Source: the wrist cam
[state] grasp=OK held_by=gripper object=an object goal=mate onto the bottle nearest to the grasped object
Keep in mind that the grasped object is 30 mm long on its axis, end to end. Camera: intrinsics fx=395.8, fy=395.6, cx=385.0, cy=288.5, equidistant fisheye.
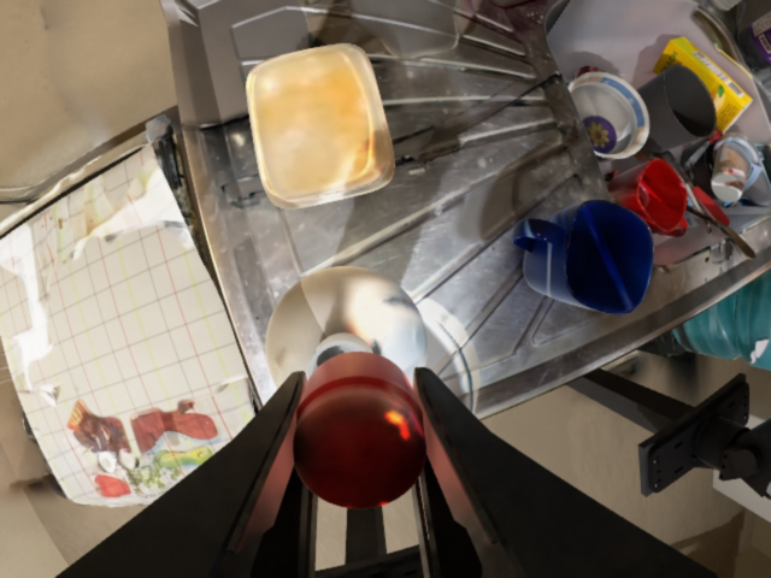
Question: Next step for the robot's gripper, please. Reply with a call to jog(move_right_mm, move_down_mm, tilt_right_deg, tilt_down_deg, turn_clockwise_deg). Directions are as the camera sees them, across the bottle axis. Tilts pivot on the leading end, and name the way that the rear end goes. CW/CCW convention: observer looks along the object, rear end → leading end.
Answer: jog(-5.4, -0.1, 0, -3, 0)
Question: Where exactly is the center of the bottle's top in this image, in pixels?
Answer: [342, 374]
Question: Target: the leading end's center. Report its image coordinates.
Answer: [358, 402]
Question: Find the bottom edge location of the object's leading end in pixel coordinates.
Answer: [359, 450]
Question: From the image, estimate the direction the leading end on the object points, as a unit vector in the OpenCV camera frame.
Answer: [-0.07, -0.09, 0.99]
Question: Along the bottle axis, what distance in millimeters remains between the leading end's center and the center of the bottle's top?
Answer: Unclear from nearly end-on: roughly 17 to 31 mm. A look from the side would settle it.
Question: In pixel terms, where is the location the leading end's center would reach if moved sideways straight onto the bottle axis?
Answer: [337, 402]
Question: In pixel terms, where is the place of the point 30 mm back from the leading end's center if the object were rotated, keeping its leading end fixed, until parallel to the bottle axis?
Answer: [358, 454]
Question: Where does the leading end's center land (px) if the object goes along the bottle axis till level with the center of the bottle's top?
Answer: [359, 374]
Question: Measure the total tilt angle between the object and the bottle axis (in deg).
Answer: 2.6°
